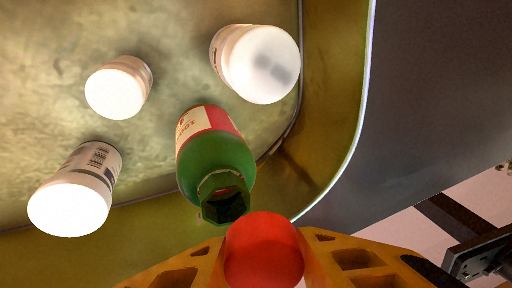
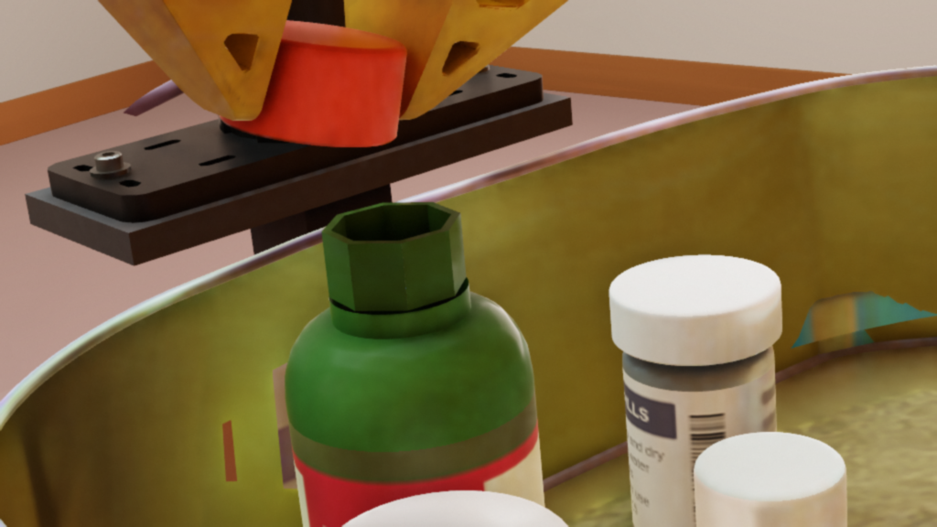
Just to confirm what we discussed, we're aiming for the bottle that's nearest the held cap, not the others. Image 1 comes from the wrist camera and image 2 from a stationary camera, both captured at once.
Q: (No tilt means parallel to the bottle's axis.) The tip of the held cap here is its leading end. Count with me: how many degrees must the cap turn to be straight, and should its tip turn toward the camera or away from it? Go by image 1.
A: 6 degrees, toward the camera.

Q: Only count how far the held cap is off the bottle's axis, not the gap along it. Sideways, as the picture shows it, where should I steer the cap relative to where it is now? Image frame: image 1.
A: Further left

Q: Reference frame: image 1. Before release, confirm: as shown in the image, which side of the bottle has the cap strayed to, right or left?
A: Right

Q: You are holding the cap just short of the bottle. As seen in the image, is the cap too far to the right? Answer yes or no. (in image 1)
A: Yes

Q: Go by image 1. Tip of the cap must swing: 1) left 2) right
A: 1

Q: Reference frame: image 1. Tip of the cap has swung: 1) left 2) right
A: 2

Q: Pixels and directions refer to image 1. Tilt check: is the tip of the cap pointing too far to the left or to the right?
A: right

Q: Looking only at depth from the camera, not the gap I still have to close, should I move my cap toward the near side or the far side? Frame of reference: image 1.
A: Toward the near side.

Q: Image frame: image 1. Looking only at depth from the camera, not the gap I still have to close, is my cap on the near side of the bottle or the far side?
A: It's on the far side.
